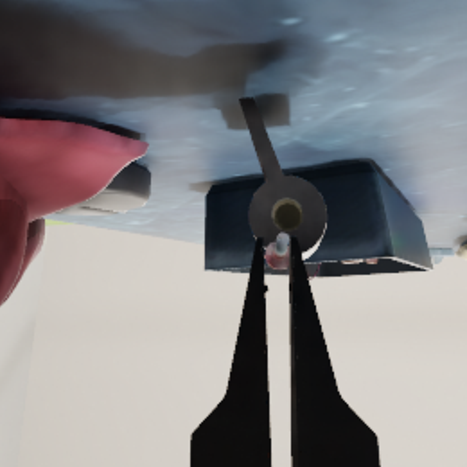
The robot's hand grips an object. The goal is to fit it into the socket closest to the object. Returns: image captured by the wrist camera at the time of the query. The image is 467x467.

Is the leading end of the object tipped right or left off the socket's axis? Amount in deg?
8° left
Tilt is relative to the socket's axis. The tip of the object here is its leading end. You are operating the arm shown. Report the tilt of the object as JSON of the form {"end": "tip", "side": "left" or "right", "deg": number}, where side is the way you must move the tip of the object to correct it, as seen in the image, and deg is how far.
{"end": "tip", "side": "right", "deg": 8}
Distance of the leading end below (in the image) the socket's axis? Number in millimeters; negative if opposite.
9.3
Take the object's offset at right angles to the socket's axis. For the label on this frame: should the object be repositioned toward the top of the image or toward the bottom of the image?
Top
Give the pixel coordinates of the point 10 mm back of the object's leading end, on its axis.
(282, 239)
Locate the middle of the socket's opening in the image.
(287, 214)
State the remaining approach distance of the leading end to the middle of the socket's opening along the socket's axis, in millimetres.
Unclear when looking along the axis: roughly 0 to 10 mm. A side view would settle it.
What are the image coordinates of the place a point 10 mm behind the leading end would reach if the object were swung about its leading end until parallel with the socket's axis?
(276, 255)
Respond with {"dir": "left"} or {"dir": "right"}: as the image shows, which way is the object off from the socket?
{"dir": "left"}
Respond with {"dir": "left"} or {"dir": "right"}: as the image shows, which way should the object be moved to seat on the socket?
{"dir": "right"}
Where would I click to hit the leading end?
(278, 258)
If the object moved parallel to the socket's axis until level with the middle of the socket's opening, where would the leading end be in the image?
(278, 259)
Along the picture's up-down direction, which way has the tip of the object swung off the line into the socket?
Downward
